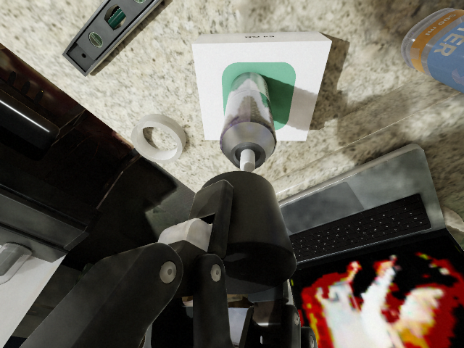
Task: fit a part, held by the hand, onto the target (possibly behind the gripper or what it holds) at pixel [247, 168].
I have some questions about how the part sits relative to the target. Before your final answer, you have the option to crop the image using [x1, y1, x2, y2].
[130, 110, 290, 270]
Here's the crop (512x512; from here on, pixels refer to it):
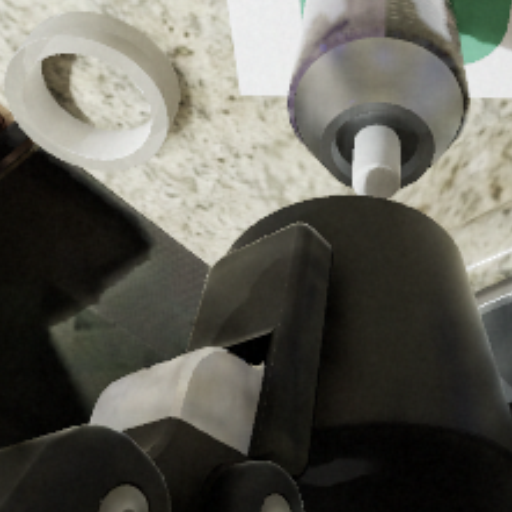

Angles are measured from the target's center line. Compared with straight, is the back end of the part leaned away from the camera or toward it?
Toward the camera

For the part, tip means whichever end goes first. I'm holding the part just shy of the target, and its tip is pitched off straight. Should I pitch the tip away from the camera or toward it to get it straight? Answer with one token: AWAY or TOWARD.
TOWARD
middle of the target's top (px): (376, 185)
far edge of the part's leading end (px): (341, 370)
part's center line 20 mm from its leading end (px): (348, 373)
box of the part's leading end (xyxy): [215, 194, 465, 370]
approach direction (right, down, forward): [0.06, -0.68, 0.73]
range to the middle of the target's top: 15.8 cm
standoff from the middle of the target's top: 34.5 mm
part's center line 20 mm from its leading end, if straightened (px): (336, 378)
